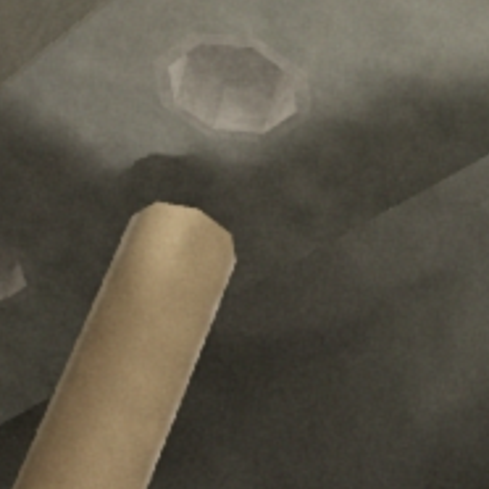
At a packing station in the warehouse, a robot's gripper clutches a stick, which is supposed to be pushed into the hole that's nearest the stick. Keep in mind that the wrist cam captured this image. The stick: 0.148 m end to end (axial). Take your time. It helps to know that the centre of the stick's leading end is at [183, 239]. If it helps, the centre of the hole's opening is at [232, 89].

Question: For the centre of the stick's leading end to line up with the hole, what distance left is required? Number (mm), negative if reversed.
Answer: -0.5

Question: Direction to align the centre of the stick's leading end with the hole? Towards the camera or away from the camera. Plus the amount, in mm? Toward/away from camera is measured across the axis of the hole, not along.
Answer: 4.7 mm towards

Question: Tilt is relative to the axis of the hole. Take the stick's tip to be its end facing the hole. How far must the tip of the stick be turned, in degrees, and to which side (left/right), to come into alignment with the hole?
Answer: 5 degrees, left

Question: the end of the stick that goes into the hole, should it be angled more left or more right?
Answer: left

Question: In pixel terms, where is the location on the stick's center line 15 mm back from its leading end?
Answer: [132, 362]

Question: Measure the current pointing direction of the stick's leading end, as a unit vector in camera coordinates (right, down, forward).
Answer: [0.35, -0.77, 0.53]

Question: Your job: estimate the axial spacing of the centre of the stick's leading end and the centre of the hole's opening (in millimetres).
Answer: 15.9

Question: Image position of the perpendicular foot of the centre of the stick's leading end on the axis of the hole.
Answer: [197, 212]

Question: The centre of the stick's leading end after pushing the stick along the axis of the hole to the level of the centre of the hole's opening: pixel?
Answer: [218, 117]
